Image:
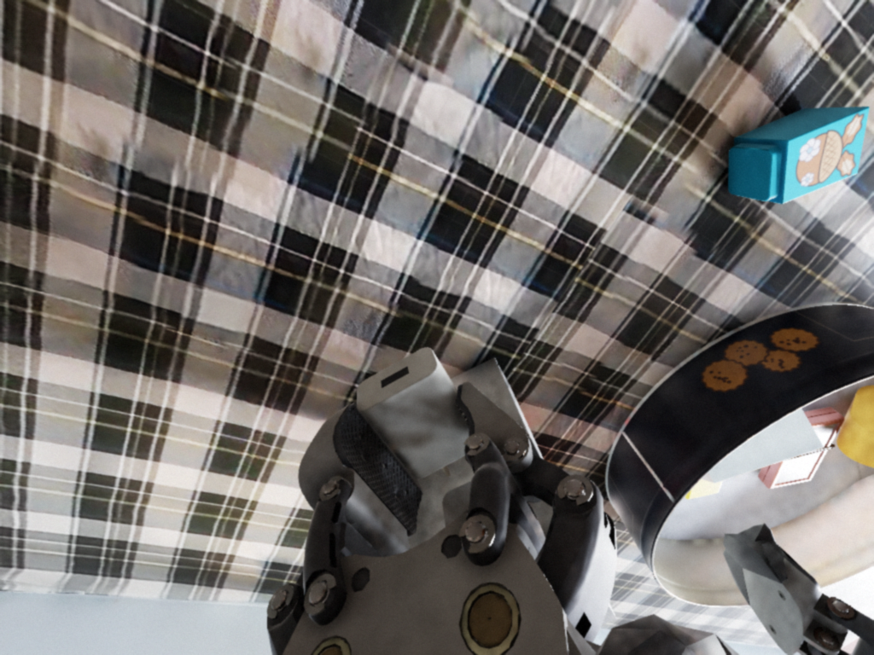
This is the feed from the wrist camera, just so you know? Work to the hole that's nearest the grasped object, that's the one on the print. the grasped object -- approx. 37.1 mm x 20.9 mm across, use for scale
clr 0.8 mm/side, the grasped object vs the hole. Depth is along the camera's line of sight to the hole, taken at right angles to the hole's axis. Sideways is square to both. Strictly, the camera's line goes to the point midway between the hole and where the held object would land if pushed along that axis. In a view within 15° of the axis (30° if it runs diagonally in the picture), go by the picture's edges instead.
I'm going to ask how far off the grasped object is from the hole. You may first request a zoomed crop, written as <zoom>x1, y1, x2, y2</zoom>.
<zoom>280, 250, 570, 540</zoom>
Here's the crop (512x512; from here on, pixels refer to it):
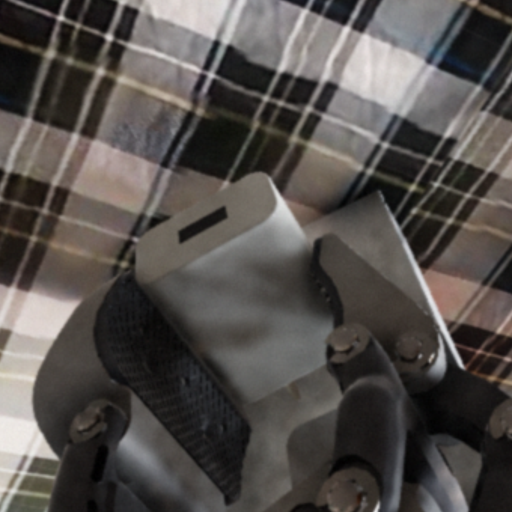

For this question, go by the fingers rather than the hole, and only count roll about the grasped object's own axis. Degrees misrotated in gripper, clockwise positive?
-7°

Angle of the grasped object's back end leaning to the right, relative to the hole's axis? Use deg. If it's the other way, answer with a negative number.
1

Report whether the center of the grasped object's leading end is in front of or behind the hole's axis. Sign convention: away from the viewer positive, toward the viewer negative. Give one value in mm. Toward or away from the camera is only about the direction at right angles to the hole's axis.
19.8

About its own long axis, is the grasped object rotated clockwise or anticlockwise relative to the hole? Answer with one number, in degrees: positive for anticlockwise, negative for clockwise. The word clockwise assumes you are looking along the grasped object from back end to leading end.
5

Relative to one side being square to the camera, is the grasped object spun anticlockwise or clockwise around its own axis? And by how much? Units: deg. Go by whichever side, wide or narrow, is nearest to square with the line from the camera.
clockwise, 14°
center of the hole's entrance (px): [356, 440]
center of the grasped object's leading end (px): [317, 383]
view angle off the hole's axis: 38°
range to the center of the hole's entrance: 18.8 cm
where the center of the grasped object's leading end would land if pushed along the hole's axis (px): [322, 389]
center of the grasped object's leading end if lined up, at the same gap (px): [351, 433]
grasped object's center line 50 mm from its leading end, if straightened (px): [228, 266]
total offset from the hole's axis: 19.8 mm
